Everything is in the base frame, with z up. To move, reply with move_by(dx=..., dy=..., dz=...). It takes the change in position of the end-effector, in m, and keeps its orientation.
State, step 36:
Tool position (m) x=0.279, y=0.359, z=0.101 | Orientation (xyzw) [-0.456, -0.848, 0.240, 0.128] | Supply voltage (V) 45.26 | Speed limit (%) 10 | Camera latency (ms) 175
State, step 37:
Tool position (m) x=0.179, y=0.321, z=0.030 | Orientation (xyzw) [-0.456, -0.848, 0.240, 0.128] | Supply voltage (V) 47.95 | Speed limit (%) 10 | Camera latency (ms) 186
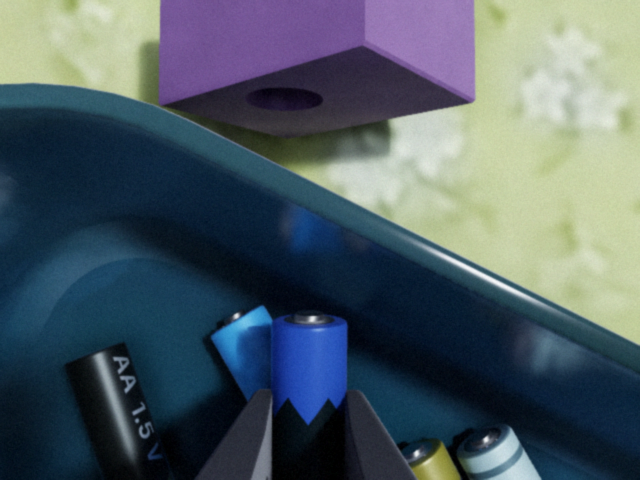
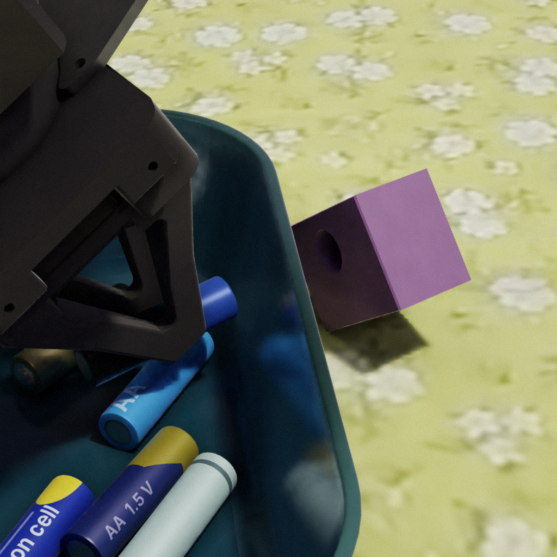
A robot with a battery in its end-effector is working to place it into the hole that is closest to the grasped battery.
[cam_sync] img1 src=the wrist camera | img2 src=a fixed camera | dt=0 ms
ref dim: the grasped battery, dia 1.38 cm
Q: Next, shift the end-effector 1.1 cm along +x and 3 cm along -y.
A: move_by(dx=0.011, dy=-0.030, dz=0.000)

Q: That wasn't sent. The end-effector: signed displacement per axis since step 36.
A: x=-0.100, y=-0.038, z=-0.071

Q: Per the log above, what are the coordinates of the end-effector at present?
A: x=0.179, y=0.321, z=0.030
